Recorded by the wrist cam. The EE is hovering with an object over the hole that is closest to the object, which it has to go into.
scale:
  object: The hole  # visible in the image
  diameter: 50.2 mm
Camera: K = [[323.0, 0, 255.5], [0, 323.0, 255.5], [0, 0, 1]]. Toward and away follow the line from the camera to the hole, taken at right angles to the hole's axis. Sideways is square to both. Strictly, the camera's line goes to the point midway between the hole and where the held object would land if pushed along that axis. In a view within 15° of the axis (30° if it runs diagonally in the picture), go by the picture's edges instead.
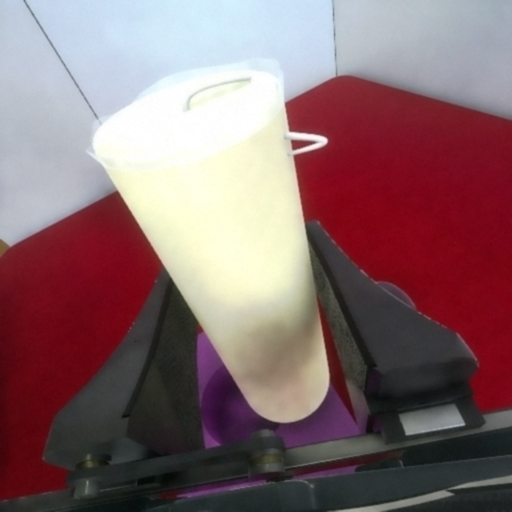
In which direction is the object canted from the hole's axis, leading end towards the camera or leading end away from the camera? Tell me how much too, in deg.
towards, 4.2°
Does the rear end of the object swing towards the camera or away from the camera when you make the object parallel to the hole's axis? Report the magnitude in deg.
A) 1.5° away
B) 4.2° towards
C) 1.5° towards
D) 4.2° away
B
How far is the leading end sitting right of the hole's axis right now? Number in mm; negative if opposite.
26.5
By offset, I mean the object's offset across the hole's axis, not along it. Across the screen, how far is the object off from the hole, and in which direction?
26.5 mm to the right
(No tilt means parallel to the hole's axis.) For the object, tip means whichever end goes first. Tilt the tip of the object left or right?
Right
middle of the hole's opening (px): [242, 399]
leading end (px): [285, 377]
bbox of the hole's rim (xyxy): [201, 356, 286, 449]
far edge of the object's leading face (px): [264, 346]
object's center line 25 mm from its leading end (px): [277, 355]
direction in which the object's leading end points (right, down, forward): [0.23, 0.71, 0.67]
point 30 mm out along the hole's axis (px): [227, 380]
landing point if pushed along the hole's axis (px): [286, 380]
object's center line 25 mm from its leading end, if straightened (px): [277, 359]
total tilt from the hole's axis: 4.8°
